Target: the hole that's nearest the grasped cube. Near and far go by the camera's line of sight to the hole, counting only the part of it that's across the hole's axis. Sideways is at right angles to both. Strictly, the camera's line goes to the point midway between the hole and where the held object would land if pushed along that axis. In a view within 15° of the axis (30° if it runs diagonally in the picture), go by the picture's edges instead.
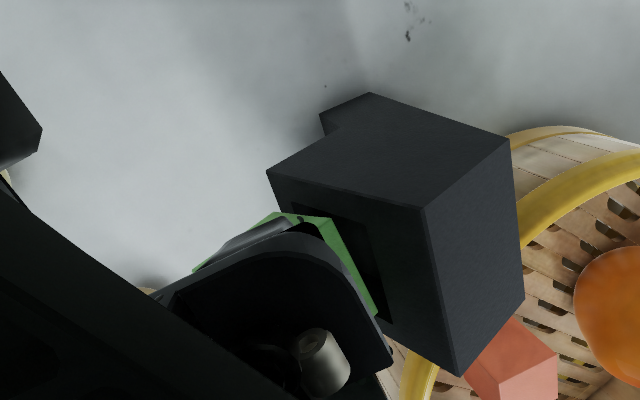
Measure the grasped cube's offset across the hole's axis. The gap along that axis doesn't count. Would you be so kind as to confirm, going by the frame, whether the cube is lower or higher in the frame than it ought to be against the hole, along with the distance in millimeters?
Higher, 3.6 mm
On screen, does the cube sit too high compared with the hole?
Yes
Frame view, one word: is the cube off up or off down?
up
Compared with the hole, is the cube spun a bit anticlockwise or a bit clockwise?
anticlockwise
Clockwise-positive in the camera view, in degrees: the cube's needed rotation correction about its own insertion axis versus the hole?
9.7°
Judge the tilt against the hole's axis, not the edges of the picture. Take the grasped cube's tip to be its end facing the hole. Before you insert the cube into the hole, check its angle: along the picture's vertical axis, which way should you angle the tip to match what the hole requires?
Down
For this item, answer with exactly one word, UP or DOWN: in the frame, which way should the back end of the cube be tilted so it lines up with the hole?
UP
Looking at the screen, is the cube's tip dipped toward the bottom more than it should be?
No
